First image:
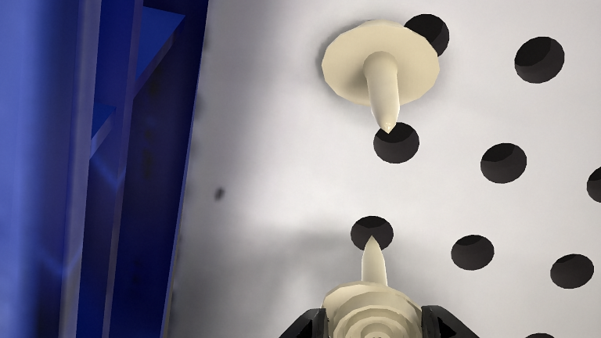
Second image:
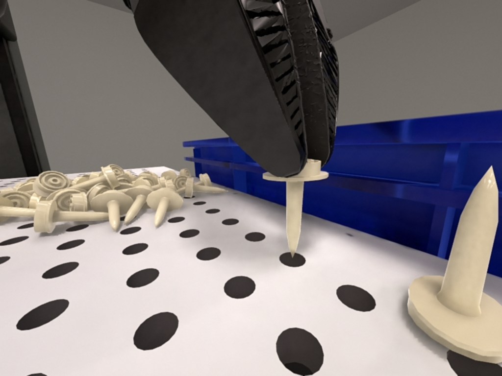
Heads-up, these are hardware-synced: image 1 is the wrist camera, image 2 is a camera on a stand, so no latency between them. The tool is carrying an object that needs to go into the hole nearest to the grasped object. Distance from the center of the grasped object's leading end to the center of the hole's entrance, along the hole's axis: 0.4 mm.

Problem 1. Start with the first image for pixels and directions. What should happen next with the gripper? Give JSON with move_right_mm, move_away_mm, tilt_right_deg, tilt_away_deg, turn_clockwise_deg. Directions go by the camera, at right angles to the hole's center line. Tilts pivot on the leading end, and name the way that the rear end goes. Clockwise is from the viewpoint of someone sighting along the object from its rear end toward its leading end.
{"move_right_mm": 0.1, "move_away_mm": 0.0, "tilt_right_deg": 0, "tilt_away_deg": 0, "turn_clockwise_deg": 0}
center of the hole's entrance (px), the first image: (372, 234)
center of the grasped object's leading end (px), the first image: (371, 235)
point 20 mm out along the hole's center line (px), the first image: (374, 284)
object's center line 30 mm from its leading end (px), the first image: (375, 314)
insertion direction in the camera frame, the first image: [0.06, -0.45, 0.89]
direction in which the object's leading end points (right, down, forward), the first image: [0.06, -0.45, 0.89]
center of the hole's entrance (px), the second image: (292, 259)
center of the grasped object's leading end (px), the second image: (292, 258)
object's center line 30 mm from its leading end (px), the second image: (294, 183)
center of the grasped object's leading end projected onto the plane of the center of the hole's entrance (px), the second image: (292, 259)
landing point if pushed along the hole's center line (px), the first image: (371, 234)
